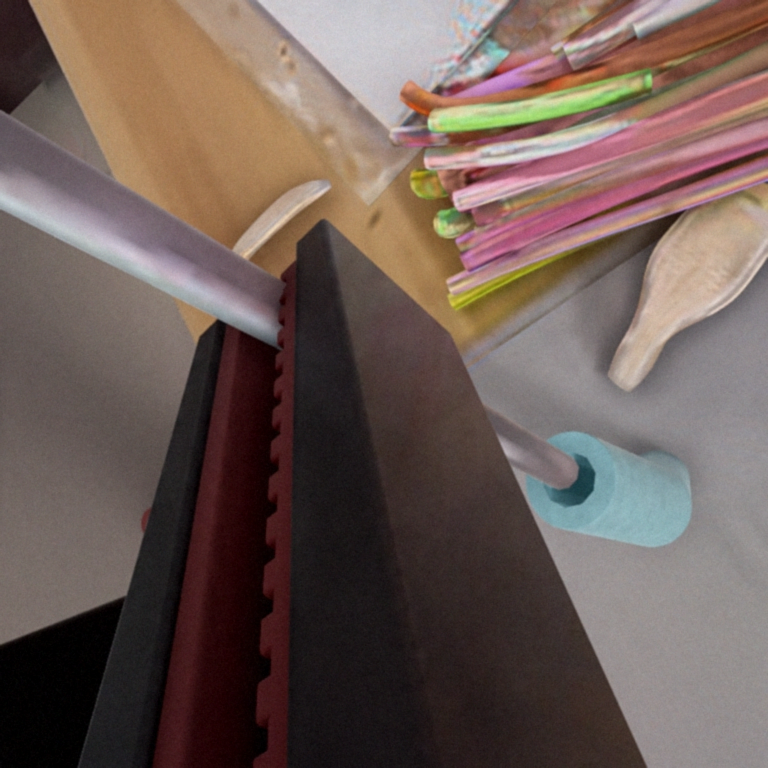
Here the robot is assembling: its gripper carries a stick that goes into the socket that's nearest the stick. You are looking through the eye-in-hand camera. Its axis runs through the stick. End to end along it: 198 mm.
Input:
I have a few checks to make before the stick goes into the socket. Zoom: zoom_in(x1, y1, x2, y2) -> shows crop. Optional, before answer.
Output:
zoom_in(450, 370, 690, 610)
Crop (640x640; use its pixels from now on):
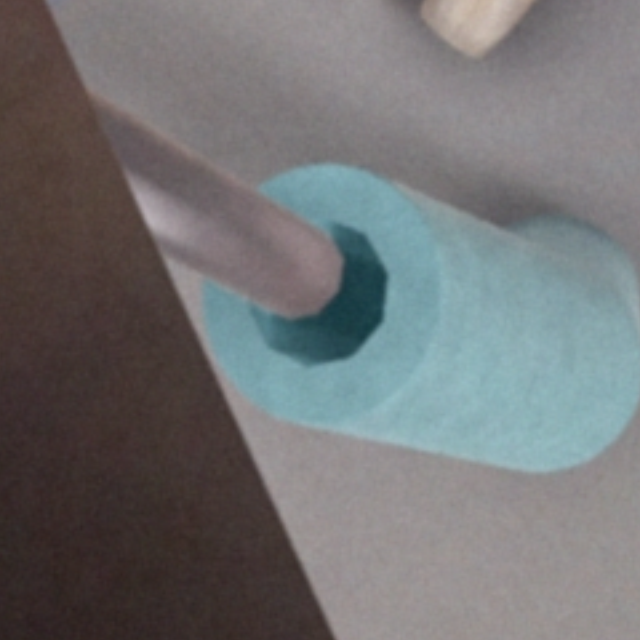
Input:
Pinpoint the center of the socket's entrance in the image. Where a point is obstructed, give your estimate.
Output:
[316, 291]
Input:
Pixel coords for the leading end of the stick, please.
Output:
[297, 271]
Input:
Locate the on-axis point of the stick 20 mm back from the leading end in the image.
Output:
[164, 198]
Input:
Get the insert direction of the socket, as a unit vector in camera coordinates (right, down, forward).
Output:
[0.66, 0.25, 0.71]
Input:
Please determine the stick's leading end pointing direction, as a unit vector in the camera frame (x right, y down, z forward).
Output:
[0.61, 0.33, 0.72]
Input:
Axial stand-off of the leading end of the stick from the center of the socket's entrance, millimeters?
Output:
11.1 mm
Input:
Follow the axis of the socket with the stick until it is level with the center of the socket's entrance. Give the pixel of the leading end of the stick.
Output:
[366, 294]
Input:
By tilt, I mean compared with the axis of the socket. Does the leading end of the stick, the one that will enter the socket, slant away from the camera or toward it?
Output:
away
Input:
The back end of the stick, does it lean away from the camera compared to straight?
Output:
No
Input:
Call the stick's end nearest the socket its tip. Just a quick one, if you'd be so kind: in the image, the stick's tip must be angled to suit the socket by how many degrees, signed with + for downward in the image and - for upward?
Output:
-5°
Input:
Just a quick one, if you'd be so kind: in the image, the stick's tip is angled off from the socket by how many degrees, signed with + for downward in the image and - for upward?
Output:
+5°
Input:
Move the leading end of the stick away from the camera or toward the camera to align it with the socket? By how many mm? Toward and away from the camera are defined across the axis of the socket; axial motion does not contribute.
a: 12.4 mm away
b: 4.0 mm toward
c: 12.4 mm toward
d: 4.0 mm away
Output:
d
